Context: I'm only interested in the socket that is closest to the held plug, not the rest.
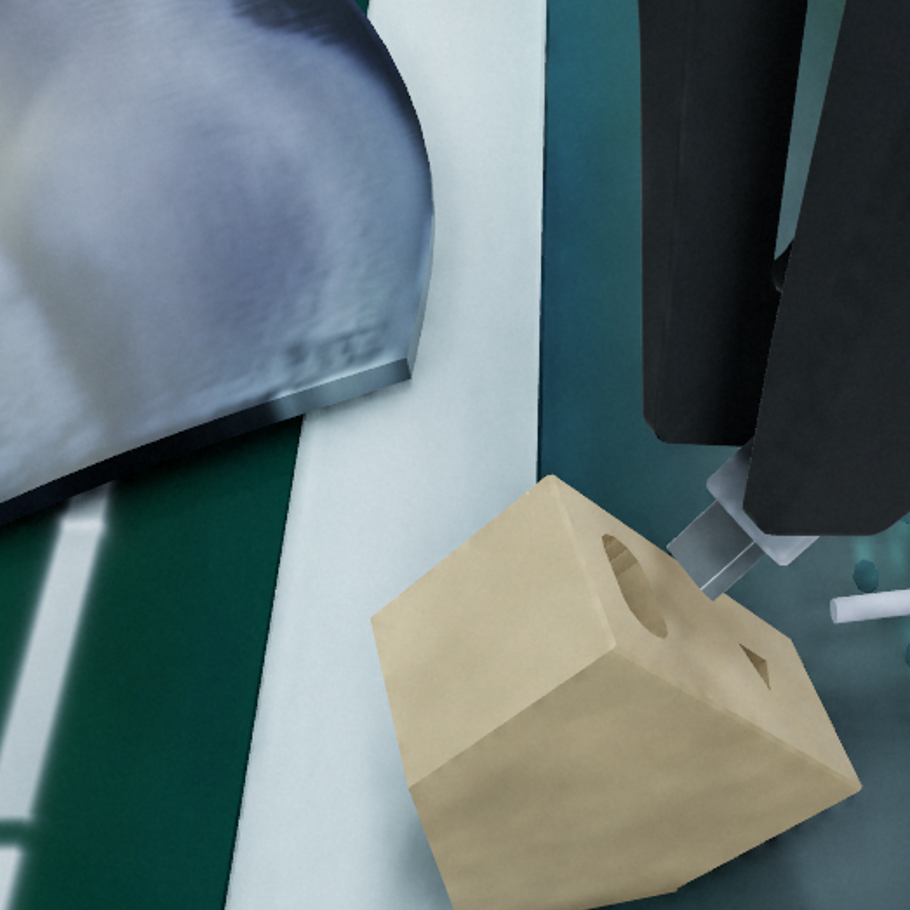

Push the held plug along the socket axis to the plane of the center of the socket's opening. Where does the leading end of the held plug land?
[641, 607]
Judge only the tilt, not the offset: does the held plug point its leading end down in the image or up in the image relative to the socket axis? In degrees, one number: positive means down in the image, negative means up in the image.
8
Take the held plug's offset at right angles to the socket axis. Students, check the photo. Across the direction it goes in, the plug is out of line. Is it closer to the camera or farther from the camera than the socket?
Closer
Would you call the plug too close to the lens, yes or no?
Yes
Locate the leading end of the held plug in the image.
[689, 573]
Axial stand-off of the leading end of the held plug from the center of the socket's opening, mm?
5.7 mm
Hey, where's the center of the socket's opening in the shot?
[634, 585]
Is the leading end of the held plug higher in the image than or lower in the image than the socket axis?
lower
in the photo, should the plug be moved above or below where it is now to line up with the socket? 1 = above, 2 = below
1
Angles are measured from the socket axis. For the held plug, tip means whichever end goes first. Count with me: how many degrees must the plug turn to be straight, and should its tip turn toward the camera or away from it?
9 degrees, away from the camera.
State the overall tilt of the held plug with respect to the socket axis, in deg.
12
